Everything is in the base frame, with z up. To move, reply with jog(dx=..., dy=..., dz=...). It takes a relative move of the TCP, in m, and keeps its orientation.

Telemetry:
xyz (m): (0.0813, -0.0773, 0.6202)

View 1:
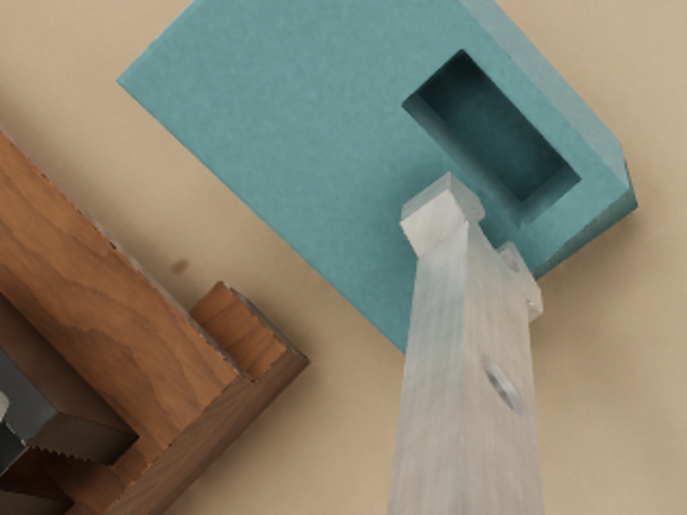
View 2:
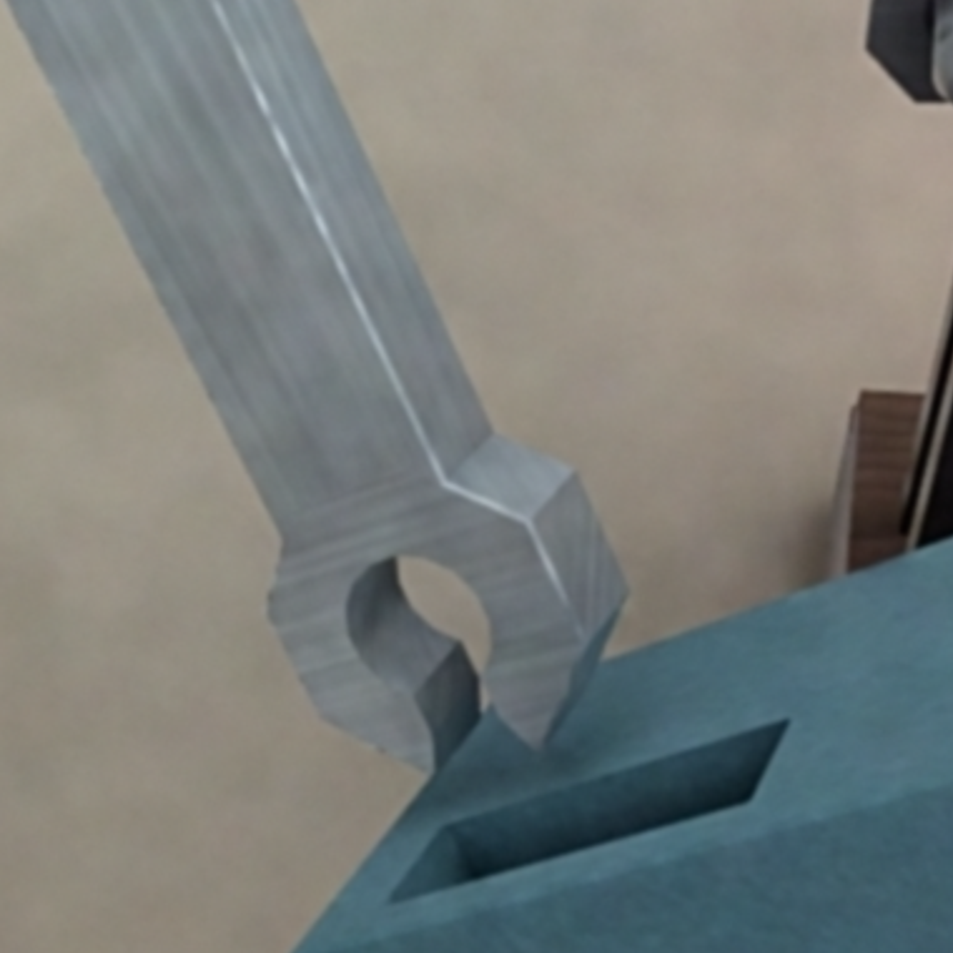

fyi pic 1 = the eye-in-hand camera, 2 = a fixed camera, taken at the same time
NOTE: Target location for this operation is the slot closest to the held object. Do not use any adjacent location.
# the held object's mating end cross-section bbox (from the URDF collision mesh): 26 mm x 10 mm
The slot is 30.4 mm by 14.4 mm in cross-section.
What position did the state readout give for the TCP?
(0.0813, -0.0773, 0.6202)
